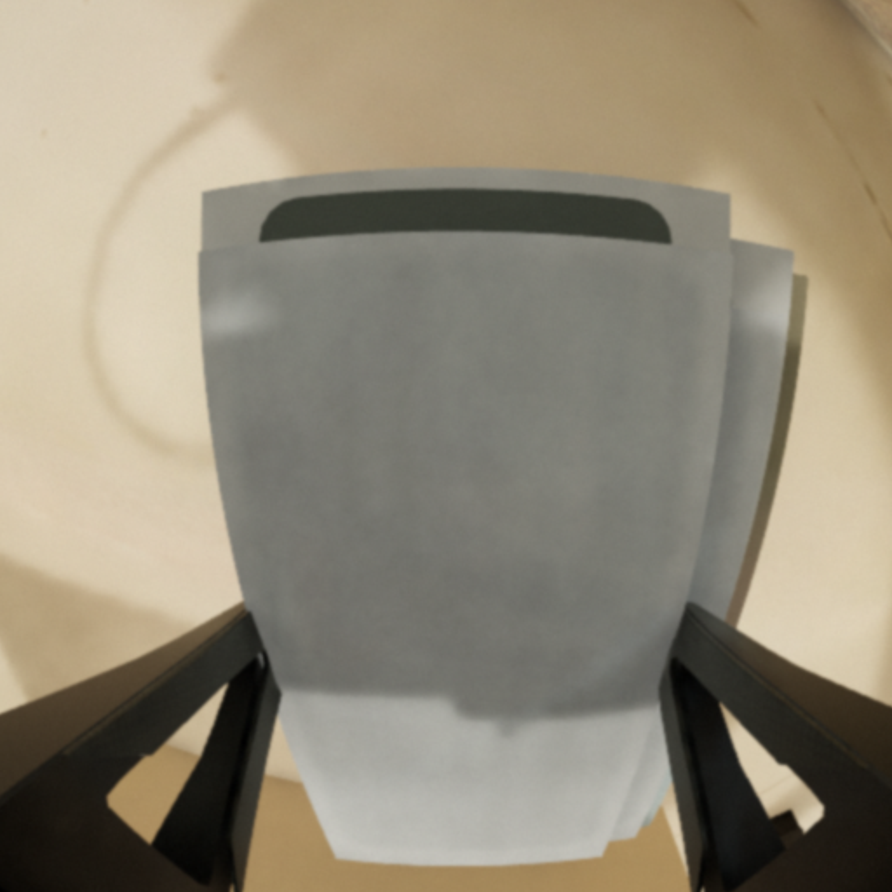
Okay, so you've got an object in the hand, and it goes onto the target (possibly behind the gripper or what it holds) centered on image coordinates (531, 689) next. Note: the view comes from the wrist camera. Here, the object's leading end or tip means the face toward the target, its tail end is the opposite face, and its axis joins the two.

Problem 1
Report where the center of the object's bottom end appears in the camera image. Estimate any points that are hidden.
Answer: (466, 672)
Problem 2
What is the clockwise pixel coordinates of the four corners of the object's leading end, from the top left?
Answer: (203, 192), (728, 194), (600, 854), (338, 856)
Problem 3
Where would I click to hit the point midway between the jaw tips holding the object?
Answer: (465, 632)
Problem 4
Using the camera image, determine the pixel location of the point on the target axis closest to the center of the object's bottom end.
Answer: (533, 705)
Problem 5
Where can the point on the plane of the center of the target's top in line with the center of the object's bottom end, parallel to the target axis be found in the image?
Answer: (466, 656)
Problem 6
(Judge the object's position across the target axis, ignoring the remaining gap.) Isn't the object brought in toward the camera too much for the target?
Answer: Yes
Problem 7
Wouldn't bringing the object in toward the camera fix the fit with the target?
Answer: No
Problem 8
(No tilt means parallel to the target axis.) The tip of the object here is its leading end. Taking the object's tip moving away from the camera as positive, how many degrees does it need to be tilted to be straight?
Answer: -2°
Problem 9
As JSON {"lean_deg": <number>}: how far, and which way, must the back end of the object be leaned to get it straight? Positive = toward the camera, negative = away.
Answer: {"lean_deg": -2}
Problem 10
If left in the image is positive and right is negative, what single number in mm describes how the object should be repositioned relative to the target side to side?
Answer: -13.3 mm
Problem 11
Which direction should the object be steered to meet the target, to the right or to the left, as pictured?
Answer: It should be steered to the right.
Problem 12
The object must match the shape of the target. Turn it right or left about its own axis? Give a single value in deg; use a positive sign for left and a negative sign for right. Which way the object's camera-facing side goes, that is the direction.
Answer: 1
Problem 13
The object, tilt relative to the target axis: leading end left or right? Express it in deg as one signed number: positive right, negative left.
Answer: -1
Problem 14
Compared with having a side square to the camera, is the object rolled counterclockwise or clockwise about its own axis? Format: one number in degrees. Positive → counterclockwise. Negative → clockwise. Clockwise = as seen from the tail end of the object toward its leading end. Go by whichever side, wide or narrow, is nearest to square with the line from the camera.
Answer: 0
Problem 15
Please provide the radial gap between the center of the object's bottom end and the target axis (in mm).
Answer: 17.7 mm
